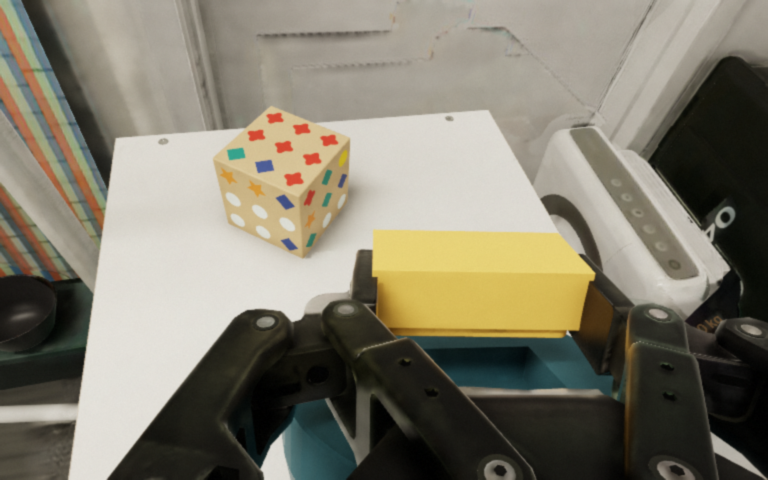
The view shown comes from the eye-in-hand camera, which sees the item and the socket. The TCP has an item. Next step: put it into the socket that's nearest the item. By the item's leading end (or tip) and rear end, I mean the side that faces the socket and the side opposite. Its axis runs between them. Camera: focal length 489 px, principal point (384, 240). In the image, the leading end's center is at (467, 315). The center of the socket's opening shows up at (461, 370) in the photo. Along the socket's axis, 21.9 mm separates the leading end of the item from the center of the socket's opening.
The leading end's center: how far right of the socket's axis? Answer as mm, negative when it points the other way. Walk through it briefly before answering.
Leading end at (467, 315), socket at (461, 370)
Gap along the axis ≈ 21.9 mm
Pushed straight in, it lands at (461, 373)
Its miss has a component of 0.1 px left
Scale that way ≈ 2.93 px/mm
Offset = 0.1 / 2.93 = 0.0 mm
So: 0.0
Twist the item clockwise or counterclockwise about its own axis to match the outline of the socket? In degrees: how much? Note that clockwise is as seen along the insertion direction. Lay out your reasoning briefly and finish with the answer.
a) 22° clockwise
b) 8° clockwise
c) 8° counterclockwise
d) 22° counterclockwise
Across its leading end, its midline runs from (380, 313) to (554, 316)
Matched to the socket, that would run from (381, 320) to (550, 309)
So it's rolled about 8° clockwise
So: c
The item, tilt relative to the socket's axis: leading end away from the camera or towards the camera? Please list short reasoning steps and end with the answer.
Leading end at (467, 315)
20 mm back along its center line: (473, 260)
If it were straight, that would be at (474, 257)
The difference has a component of 2.4 px towards the camera
At about 0.86 px/mm, that's 2.4 / 0.86 = 2.8 mm
Its rear end leans asin(2.8 / 20) = 8° that way, so its leading end points away from the camera
So: Away
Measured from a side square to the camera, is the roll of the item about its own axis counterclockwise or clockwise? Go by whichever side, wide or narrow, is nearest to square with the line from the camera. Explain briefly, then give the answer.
Across its leading end, its midline runs from (380, 313) to (554, 316)
Square to the camera, that would run from (382, 304) to (559, 326)
So it's rolled about 13° counterclockwise
So: Counterclockwise
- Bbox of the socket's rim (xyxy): [364, 346, 572, 401]
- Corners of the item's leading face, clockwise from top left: (379, 294), (542, 296), (569, 338), (380, 336)
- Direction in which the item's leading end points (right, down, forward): [-0.02, 0.92, 0.38]
